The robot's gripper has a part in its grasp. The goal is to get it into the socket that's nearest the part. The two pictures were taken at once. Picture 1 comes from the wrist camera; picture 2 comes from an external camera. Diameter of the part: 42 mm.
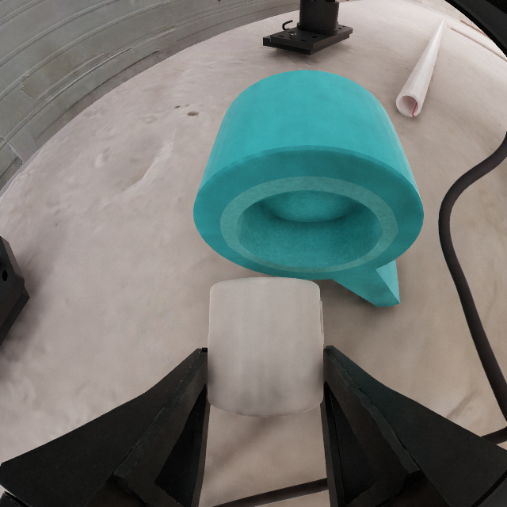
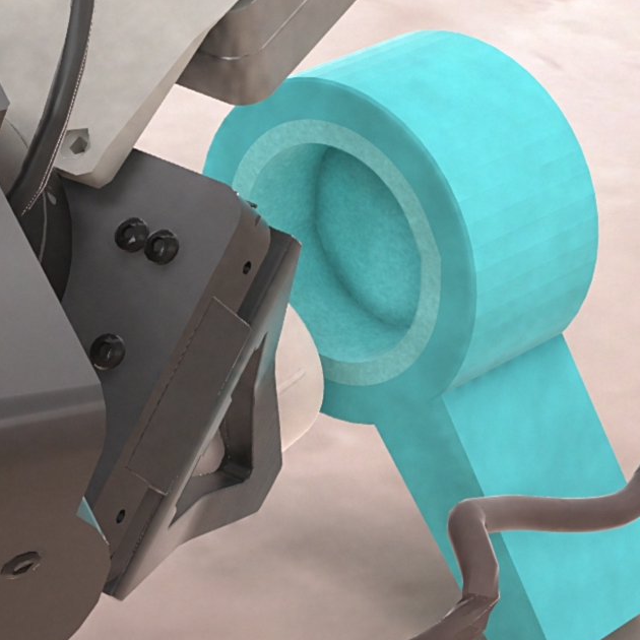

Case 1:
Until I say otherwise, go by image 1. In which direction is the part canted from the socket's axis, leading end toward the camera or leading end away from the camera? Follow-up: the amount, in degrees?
8° toward
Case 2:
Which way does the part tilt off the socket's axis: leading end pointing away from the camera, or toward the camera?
toward
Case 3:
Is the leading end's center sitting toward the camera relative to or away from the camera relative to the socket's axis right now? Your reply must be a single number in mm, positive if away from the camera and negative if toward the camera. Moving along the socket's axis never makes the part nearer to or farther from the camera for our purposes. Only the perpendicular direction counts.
23.8
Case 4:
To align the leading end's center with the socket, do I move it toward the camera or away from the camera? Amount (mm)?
23.8 mm toward
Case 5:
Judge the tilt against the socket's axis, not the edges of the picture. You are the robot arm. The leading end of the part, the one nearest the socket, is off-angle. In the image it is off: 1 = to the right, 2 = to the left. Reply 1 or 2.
2
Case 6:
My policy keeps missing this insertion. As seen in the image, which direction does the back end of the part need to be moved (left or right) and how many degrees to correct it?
Left, 6 degrees
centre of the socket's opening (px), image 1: (308, 238)
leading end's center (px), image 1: (264, 288)
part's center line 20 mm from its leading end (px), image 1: (265, 341)
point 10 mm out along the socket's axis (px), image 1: (307, 268)
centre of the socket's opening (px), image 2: (331, 253)
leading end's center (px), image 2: (241, 352)
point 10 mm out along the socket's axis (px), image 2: (298, 268)
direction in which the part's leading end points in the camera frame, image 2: [0.53, -0.41, 0.74]
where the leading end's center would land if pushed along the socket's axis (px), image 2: (272, 337)
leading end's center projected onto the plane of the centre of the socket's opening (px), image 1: (267, 266)
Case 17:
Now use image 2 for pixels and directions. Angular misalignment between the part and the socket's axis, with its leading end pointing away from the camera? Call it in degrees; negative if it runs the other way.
0
